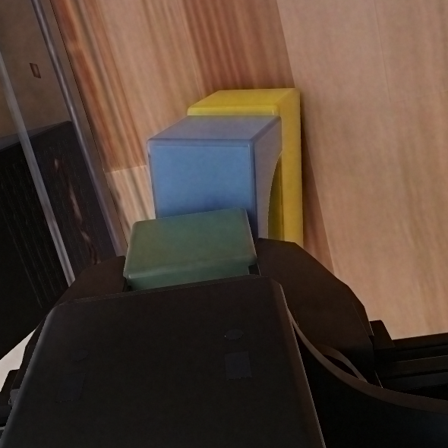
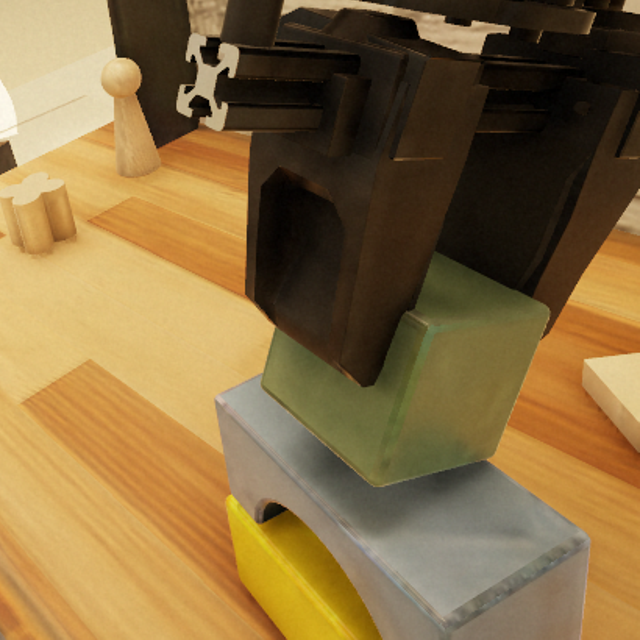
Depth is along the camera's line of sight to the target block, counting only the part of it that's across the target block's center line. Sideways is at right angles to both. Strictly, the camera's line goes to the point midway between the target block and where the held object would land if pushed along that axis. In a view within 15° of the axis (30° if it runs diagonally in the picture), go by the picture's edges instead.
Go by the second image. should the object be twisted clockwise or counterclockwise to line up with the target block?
clockwise
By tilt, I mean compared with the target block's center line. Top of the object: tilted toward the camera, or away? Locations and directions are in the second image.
Away
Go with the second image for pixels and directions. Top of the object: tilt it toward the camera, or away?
Toward
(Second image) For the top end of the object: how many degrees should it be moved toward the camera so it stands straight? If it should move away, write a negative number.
+13°
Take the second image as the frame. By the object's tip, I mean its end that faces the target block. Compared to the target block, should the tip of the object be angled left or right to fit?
Right.
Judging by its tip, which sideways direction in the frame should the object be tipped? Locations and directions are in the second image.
Right
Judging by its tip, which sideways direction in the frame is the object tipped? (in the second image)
Left
